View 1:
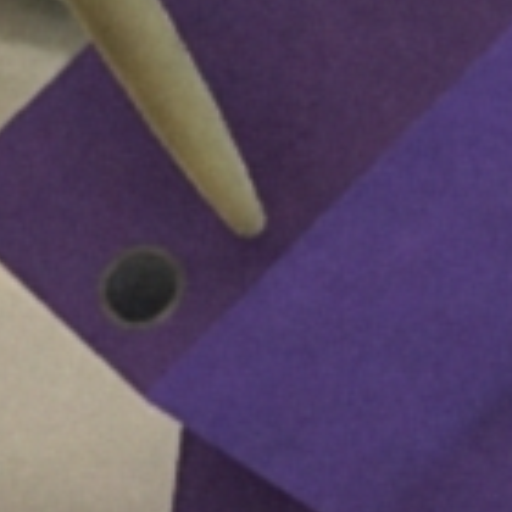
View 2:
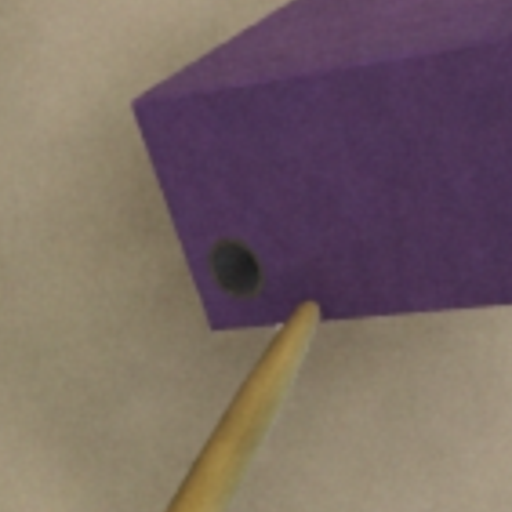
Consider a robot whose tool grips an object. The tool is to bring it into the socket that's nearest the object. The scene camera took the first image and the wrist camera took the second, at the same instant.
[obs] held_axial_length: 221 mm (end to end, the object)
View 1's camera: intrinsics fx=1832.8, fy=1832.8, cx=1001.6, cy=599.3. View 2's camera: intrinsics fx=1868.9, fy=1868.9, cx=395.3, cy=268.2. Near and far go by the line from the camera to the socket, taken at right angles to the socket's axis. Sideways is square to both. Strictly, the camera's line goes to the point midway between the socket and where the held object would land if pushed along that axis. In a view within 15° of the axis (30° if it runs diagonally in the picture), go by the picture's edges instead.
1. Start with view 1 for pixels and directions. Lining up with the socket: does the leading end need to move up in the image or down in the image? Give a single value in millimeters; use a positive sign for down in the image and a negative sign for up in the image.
8.4
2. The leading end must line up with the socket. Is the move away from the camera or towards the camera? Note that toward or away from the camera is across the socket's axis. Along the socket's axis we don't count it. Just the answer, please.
away
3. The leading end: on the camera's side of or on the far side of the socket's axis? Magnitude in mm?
camera's side, 4.4 mm
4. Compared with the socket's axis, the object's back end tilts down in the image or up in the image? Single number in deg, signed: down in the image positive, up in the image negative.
-8
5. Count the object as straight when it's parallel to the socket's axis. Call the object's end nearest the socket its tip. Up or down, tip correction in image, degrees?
Up 8°
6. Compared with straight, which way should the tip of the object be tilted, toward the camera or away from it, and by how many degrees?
Toward the camera, 9°
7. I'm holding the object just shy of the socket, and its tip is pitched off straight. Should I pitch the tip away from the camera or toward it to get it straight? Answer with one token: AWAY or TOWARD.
TOWARD
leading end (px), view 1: [250, 224]
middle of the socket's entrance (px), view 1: [141, 287]
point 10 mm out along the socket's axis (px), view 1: [61, 226]
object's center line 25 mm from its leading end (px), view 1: [134, 35]
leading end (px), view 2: [311, 308]
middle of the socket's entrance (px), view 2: [236, 269]
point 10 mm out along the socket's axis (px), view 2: [181, 313]
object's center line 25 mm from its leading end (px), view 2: [220, 470]
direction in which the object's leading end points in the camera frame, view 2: [0.27, -0.53, 0.80]
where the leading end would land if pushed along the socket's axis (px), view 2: [320, 299]
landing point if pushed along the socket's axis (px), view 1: [262, 236]
